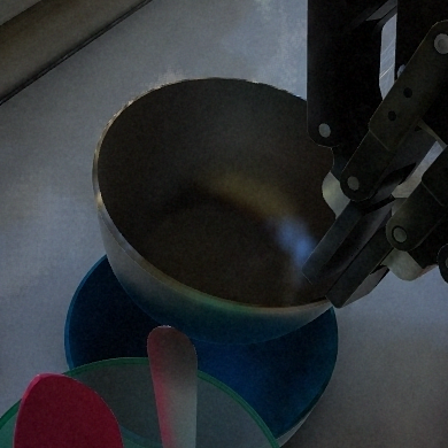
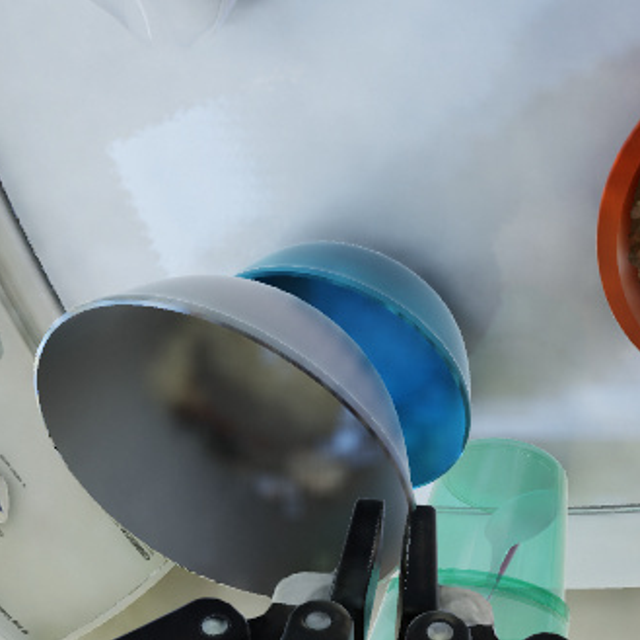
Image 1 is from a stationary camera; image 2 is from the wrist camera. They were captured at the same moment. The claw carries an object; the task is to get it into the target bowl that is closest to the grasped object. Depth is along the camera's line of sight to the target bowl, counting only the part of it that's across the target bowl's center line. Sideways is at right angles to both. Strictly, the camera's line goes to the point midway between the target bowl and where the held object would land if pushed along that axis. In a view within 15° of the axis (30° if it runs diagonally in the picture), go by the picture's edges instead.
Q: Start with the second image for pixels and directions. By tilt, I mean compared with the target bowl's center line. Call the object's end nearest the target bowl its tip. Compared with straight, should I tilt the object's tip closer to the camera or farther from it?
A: Closer to the camera.
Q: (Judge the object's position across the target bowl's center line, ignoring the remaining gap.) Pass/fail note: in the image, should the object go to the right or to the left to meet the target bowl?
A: To the right
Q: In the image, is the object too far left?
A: Yes
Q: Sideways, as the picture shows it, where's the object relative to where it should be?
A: Too far left
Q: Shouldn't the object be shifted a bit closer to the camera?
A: No
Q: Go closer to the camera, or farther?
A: Farther.
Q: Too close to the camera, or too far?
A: Too close.
